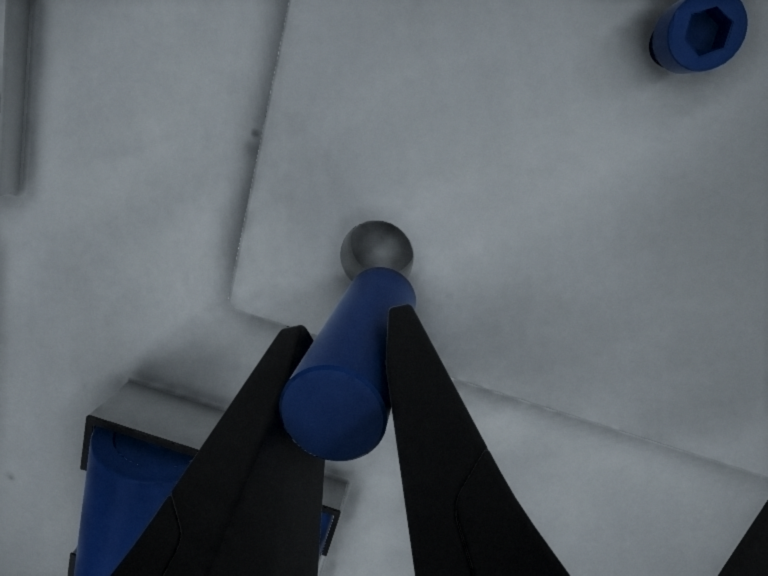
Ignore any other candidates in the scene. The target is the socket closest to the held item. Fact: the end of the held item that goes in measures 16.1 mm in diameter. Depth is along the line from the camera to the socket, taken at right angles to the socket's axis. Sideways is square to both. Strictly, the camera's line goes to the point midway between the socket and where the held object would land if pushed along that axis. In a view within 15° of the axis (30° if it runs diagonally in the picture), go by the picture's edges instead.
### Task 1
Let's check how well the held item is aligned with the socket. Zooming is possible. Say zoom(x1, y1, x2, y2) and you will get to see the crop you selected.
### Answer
zoom(200, 140, 520, 460)
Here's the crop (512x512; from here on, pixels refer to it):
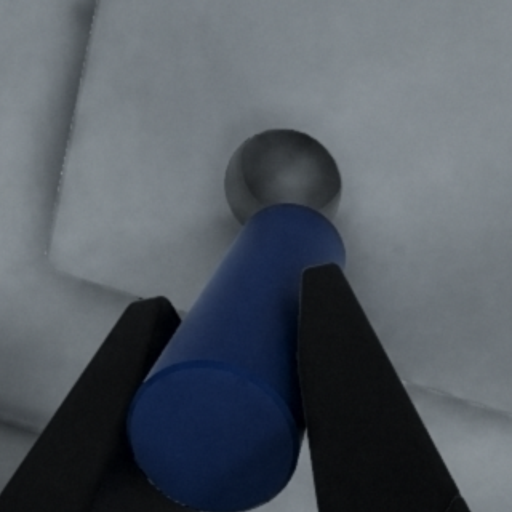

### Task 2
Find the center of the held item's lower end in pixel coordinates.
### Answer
(290, 255)

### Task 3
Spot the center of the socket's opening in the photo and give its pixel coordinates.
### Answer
(282, 187)

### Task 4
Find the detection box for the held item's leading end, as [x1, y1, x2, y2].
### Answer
[236, 202, 346, 306]

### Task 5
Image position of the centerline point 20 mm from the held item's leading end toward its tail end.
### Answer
(267, 311)

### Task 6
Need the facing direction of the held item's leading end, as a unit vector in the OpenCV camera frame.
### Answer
[0.14, -0.32, 0.94]

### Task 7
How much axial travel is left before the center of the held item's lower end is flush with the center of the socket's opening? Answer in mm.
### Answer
2.8 mm

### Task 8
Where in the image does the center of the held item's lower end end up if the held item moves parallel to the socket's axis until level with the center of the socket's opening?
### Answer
(292, 249)

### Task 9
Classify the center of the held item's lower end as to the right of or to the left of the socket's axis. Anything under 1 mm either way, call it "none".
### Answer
Right

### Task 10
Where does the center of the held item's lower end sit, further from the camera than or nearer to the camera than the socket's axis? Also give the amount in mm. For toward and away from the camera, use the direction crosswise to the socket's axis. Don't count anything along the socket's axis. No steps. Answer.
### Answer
8.2 mm further

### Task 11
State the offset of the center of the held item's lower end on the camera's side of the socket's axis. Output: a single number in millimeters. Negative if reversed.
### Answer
-8.2

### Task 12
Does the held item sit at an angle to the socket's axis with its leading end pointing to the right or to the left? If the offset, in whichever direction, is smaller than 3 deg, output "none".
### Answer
none

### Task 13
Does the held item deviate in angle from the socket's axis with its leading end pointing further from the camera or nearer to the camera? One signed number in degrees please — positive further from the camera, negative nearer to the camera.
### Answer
-1
